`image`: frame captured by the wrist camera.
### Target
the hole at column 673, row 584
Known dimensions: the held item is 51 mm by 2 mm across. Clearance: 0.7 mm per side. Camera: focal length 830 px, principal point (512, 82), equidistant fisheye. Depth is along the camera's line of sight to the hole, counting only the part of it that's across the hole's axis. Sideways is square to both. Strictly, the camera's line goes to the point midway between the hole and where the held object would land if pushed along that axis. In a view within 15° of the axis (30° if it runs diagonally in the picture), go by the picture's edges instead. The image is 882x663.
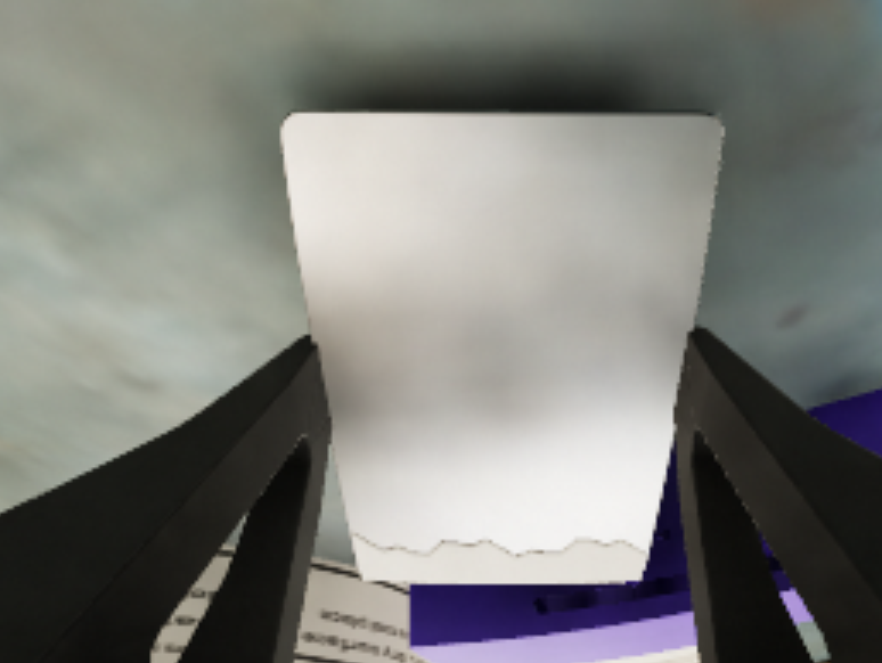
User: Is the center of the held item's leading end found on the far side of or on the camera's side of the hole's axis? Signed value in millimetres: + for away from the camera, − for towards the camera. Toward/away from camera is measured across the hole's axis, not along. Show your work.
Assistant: Leading end at (501, 581), hole at (673, 584)
Gap along the axis ≈ 9.8 mm
Pushed straight in, it lands at (514, 595)
Its miss has a component of 66.1 px away from the camera
Scale that way ≈ 4.86 px/mm
Offset = 66.1 / 4.86 = 13.6 mm
Final answer: 13.6
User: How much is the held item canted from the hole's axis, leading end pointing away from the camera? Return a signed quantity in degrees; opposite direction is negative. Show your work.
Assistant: Leading end at (501, 581)
50 mm back along its center line: (501, 394)
If it were straight, that would be at (409, 471)
The difference has a component of 40.0 px away from the camera
At about 6.18 px/mm, that's 40.0 / 6.18 = 6.5 mm
Its back end leans asin(6.5 / 50) = 7° that way, so its leading end points towards the camera
Final answer: -7
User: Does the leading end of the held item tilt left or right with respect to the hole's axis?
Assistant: left
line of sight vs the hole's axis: 17 deg
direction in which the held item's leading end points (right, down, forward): [-0.01, 0.92, 0.40]
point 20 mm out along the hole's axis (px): (664, 552)
